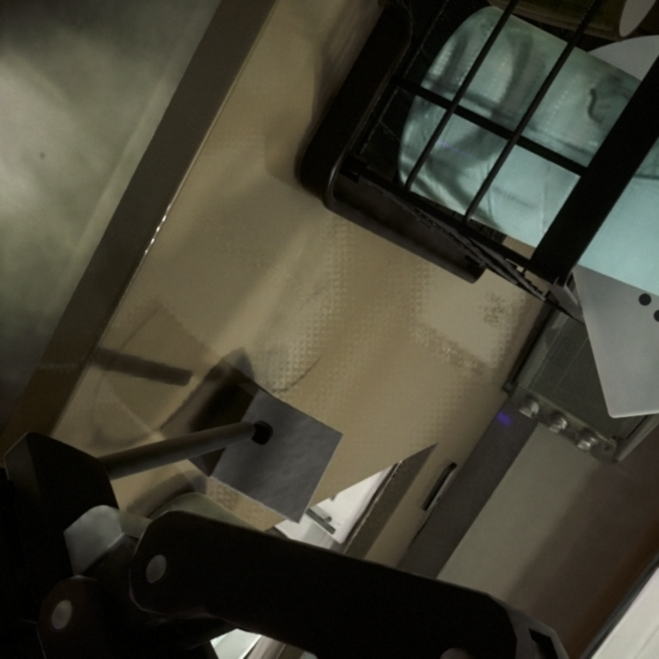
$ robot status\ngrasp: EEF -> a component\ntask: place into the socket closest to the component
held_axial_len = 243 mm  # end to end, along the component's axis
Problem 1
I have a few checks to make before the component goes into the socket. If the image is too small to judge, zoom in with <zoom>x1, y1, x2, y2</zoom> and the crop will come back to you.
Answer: <zoom>210, 360, 320, 470</zoom>
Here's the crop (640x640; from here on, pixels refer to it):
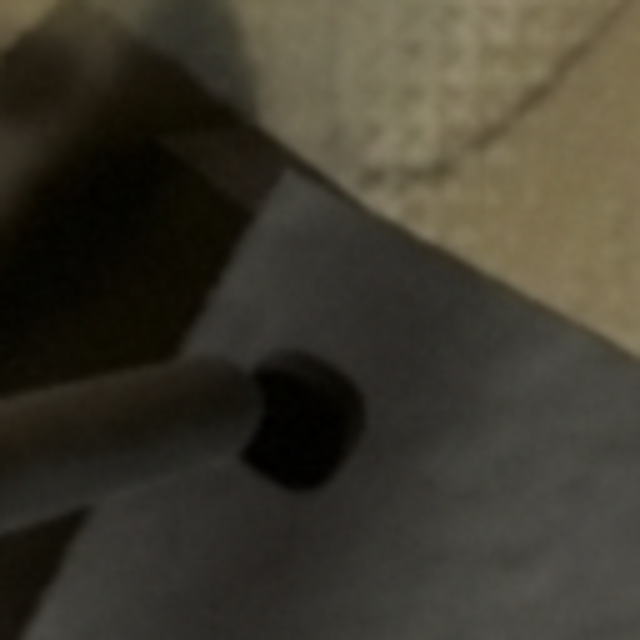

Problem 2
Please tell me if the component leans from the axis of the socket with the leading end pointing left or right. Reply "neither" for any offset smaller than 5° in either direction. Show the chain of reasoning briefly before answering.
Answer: Leading end at (217, 406)
50 mm back along its center line: (7, 464)
If it were straight, that would be at (272, 336)
The difference has a component of 258.5 px left
At about 15.68 px/mm, that's 258.5 / 15.68 = 16.5 mm
Its rear end leans asin(16.5 / 50) = 19° that way, so its leading end points right
Final answer: right

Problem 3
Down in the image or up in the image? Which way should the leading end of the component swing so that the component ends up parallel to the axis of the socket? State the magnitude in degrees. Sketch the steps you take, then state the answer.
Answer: Leading end at (217, 406)
50 mm back along its center line: (7, 464)
If it were straight, that would be at (272, 336)
The difference has a component of 126.9 px down in the image
At about 15.67 px/mm, that's 126.9 / 15.67 = 8.1 mm
Its rear end leans asin(8.1 / 50) = 9° that way, so its leading end points up in the image
Final answer: 9° down

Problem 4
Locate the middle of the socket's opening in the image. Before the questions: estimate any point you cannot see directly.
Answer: (296, 419)

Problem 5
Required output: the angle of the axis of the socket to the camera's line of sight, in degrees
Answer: 7

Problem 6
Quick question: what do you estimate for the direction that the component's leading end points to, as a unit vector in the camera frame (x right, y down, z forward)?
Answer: [0.15, 0.08, 0.99]

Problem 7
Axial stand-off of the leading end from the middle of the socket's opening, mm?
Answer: Can't tell exactly from nearly end-on: probably 0 to 17 mm. A look from the side would settle it.

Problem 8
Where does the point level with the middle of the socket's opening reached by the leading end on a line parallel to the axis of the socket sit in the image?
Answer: (209, 417)
